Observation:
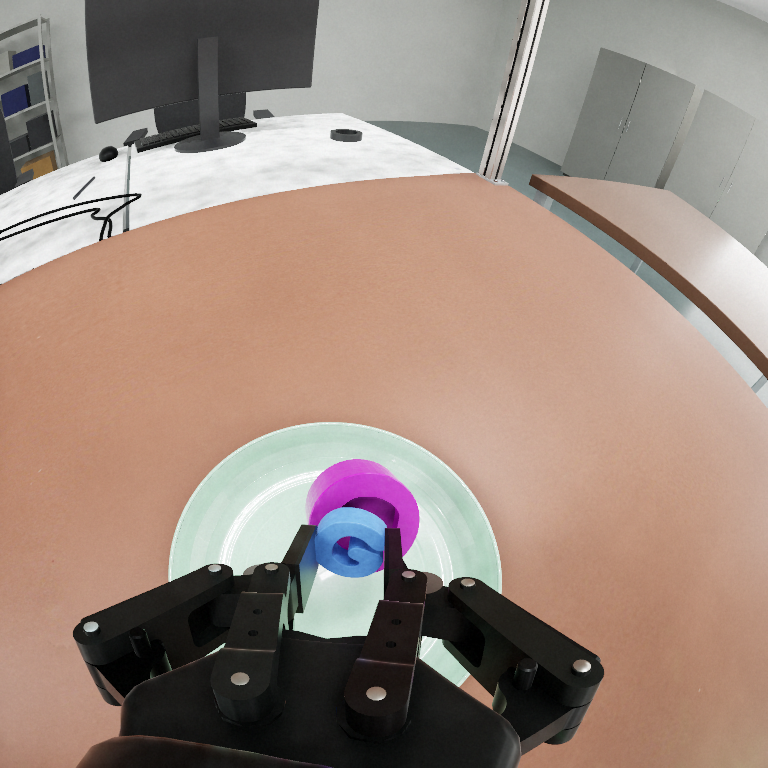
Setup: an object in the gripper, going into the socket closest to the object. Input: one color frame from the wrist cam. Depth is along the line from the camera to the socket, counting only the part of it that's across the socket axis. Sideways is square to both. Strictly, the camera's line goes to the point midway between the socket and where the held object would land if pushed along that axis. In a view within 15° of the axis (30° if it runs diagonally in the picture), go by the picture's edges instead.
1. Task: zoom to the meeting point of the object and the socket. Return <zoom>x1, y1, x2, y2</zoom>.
<zoom>240, 440, 430, 630</zoom>
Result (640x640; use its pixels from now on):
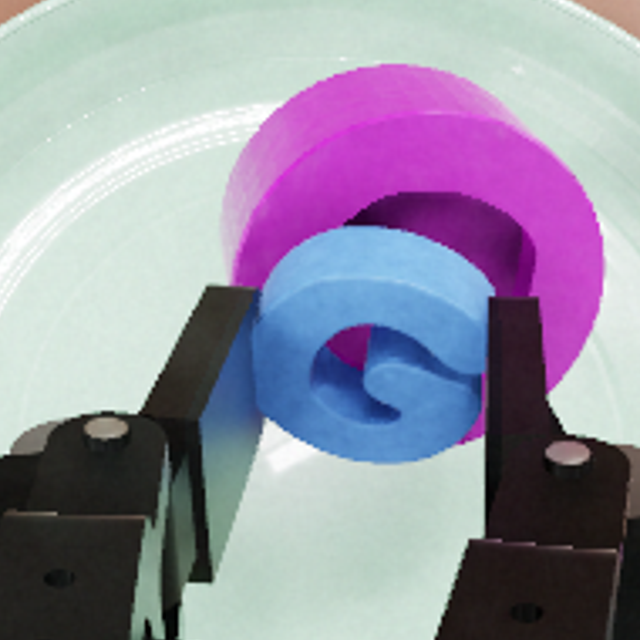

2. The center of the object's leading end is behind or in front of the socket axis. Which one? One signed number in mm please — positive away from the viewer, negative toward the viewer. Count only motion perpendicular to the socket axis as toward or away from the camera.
-3.2

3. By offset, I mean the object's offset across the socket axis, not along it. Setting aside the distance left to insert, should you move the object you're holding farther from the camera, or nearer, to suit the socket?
Farther
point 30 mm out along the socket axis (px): (476, 390)

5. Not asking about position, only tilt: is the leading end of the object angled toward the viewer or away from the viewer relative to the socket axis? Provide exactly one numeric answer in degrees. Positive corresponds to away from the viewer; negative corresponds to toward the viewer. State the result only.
-4.4

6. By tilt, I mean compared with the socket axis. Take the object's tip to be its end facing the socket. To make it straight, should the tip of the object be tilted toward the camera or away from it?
The tip should be tilted 4.4° away from the camera.

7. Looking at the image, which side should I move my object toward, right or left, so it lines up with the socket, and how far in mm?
Right, 7.5 mm

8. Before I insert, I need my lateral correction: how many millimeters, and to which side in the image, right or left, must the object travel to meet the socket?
7.5 mm, right
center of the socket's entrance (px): (424, 292)
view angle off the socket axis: 26.9 degrees
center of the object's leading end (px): (376, 318)

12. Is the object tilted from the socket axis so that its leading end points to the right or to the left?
right

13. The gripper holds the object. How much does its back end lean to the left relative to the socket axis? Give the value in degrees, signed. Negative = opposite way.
17.3
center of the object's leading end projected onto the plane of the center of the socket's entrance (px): (366, 296)
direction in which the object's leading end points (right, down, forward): [0.00, -0.22, 0.97]
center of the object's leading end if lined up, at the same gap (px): (436, 314)
